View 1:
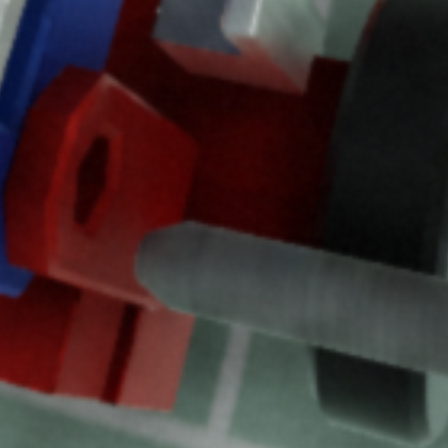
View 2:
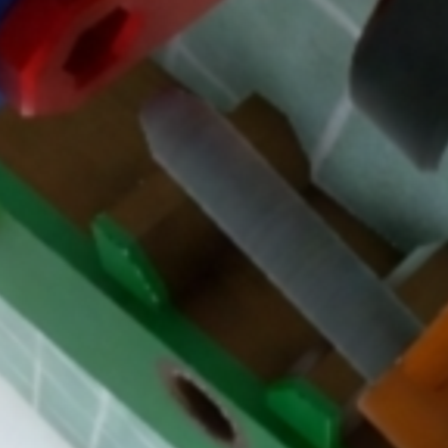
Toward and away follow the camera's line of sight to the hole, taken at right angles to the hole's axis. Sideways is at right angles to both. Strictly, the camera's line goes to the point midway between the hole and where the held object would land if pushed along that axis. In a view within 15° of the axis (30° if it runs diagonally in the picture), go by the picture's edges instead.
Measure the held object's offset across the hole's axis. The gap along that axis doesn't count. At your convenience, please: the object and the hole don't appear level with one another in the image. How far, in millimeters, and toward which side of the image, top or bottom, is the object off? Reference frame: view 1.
Toward the bottom, 5.8 mm
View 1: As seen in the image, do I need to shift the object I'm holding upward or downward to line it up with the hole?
upward
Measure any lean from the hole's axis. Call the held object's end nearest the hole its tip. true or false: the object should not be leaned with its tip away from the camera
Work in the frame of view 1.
true
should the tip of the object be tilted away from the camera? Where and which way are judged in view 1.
no
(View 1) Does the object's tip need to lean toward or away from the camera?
It needs to lean toward the camera.
